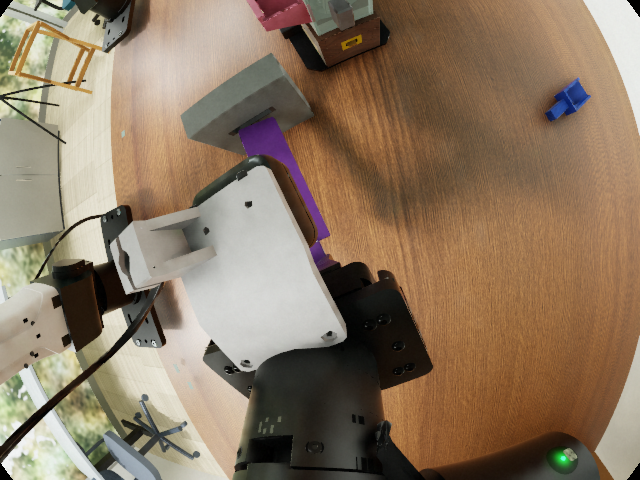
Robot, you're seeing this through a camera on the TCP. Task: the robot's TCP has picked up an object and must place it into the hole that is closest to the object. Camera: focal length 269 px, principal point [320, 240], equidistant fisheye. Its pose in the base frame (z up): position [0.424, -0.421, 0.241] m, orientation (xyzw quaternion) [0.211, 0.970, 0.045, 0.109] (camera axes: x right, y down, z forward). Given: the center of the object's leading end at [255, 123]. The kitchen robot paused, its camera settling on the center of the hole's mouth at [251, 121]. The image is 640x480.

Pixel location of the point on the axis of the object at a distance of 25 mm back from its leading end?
[265, 146]

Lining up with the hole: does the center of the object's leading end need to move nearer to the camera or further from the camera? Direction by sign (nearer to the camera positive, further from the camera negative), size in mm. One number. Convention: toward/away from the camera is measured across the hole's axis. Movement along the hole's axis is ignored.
0

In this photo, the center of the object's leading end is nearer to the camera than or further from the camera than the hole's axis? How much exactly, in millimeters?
0 mm

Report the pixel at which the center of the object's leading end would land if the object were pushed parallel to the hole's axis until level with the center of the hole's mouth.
[254, 120]

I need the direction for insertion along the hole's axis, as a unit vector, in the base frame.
[0.00, -1.00, 0.00]

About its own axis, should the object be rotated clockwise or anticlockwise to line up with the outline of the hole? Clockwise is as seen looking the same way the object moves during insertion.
Anticlockwise

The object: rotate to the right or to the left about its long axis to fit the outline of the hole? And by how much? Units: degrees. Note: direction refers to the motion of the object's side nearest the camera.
20° left

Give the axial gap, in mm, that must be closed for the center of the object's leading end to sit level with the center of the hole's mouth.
3 mm

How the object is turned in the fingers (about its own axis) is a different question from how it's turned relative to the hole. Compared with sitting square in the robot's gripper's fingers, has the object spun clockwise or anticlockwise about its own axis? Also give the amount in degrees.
20° clockwise

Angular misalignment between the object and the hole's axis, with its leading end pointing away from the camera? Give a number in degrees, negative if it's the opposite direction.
7

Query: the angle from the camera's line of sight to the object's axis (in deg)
57

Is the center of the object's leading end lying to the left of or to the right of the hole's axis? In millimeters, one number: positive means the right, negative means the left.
2

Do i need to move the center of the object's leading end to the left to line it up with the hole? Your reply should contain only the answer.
Yes

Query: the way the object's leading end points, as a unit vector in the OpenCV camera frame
[-0.42, -0.90, 0.08]

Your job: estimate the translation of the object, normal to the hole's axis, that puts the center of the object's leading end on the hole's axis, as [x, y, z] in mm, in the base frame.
[2.3, 0.0, 0.7]

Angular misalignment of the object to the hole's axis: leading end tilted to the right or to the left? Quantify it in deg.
0°

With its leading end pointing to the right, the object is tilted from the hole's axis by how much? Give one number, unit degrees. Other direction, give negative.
0
